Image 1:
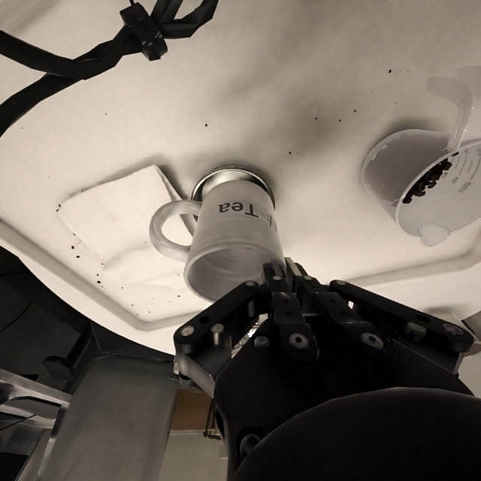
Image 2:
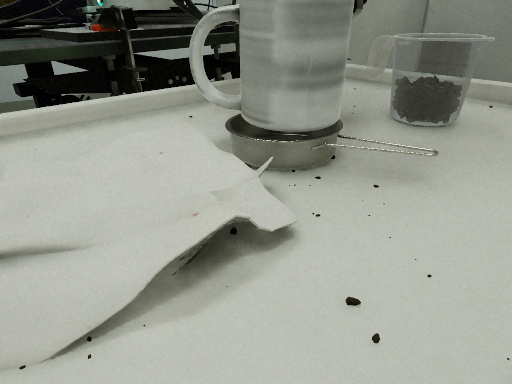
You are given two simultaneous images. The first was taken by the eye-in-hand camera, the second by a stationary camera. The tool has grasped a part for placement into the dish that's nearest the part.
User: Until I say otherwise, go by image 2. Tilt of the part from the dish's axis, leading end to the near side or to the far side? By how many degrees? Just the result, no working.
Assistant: far side, 4 deg
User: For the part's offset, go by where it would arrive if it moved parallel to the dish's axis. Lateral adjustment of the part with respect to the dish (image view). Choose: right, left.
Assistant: Left
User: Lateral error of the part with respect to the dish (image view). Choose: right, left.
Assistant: Right
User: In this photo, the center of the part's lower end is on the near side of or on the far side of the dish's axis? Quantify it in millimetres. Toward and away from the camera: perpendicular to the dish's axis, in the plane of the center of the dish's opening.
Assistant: far side, 1.1 mm
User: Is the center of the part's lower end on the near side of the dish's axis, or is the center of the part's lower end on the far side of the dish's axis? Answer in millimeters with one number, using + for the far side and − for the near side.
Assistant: 1.1
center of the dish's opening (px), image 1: [232, 209]
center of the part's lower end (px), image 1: [237, 212]
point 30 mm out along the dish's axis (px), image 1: [231, 223]
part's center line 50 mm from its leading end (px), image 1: [236, 242]
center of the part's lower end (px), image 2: [289, 114]
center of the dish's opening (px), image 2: [283, 121]
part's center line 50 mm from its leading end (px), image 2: [293, 51]
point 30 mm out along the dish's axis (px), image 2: [283, 85]
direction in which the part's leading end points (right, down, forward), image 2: [0.00, 0.86, 0.51]
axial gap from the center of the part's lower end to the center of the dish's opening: 5.7 mm
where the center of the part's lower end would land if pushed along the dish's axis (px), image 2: [289, 121]
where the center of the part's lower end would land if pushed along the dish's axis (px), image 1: [237, 210]
